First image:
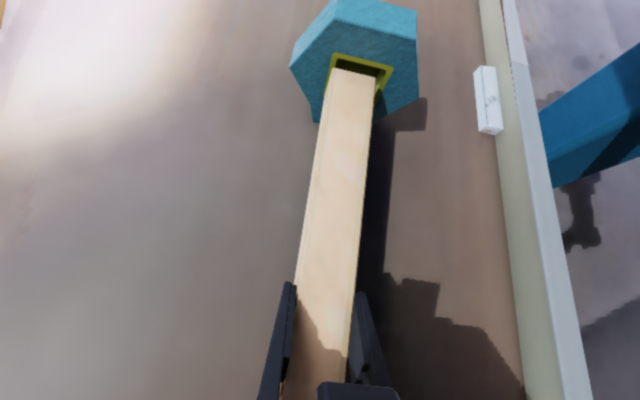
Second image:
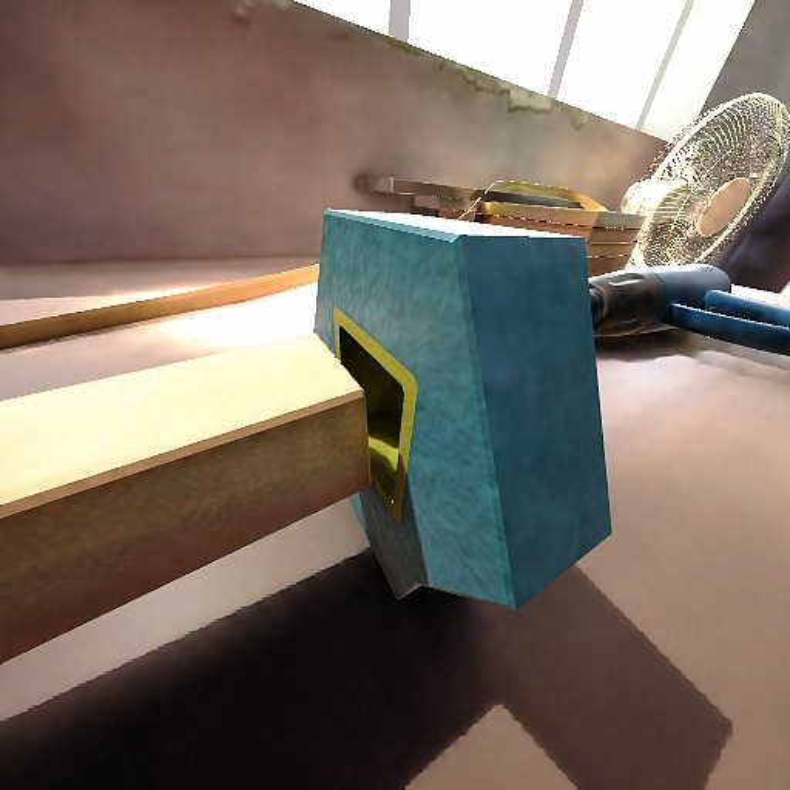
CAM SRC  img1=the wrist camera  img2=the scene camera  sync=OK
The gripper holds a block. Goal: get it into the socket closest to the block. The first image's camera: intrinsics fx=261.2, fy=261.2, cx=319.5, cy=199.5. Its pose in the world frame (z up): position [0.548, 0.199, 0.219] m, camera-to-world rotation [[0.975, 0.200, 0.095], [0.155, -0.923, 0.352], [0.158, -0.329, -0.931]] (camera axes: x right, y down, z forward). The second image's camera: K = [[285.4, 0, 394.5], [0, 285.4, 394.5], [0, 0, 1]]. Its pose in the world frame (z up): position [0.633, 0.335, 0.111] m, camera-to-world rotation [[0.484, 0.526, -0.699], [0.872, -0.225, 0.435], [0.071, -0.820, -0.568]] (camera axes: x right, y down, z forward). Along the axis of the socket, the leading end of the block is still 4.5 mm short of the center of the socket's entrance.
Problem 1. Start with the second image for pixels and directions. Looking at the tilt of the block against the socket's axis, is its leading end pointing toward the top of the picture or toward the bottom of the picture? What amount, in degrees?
4.4° up
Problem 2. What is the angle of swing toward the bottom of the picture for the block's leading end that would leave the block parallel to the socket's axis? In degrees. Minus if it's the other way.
4.4
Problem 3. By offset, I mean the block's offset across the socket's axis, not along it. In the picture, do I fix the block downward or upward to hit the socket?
Fix it downward in the picture.
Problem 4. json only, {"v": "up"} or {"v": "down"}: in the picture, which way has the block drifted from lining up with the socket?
{"v": "up"}
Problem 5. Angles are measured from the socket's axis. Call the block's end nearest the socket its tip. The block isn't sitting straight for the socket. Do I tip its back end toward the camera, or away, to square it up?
Toward
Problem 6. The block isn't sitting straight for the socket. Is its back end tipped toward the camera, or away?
Away
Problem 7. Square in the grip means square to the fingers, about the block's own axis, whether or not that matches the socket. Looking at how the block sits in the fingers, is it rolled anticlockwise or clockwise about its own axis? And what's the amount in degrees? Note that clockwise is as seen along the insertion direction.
0.8° clockwise
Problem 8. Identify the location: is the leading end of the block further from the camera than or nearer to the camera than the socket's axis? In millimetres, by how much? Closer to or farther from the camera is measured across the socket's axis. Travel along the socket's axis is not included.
3.9 mm further
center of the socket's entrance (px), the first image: (355, 83)
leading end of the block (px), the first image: (348, 87)
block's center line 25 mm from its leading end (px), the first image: (345, 114)
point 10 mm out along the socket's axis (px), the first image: (353, 93)
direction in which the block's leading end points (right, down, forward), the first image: [0.14, -0.95, 0.28]
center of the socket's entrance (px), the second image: (364, 411)
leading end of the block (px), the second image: (343, 408)
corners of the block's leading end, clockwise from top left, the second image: (315, 330), (366, 390), (372, 487), (330, 418)
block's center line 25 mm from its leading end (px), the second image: (250, 440)
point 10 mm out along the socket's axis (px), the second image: (330, 421)
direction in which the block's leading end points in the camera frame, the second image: [0.86, -0.30, 0.41]
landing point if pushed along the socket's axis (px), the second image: (358, 404)
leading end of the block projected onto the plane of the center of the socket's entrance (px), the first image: (349, 82)
